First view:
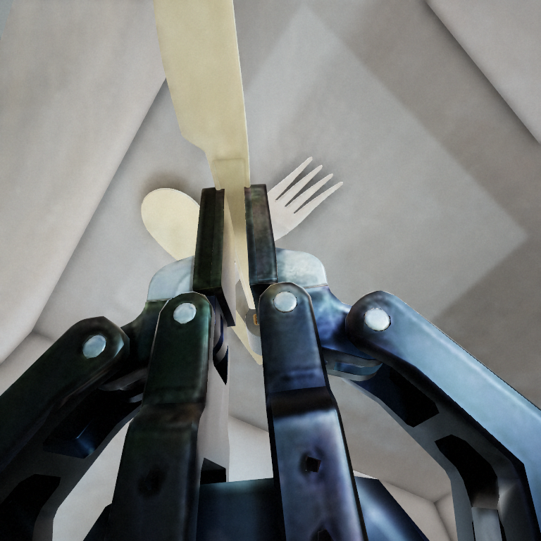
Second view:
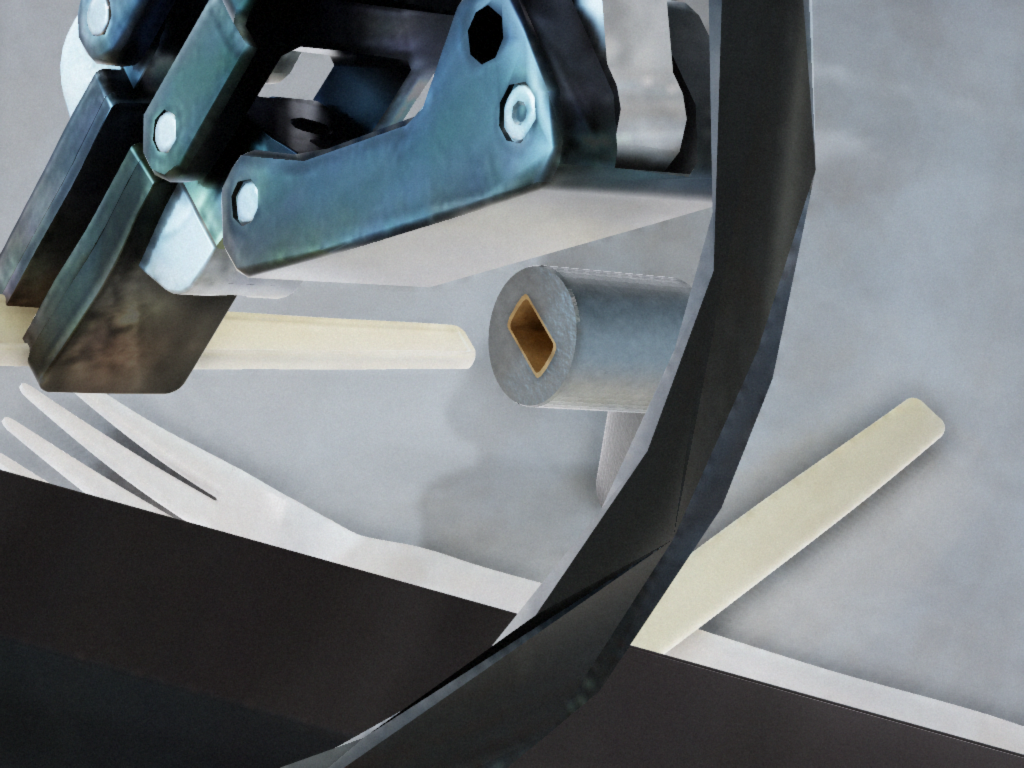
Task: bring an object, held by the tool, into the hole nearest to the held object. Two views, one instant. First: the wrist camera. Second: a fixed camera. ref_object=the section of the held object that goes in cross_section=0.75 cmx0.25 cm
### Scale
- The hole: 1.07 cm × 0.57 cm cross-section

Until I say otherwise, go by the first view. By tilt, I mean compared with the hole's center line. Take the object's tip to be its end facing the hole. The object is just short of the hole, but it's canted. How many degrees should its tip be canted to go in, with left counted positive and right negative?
+2°
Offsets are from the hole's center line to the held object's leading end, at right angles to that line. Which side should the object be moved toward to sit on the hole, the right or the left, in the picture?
right
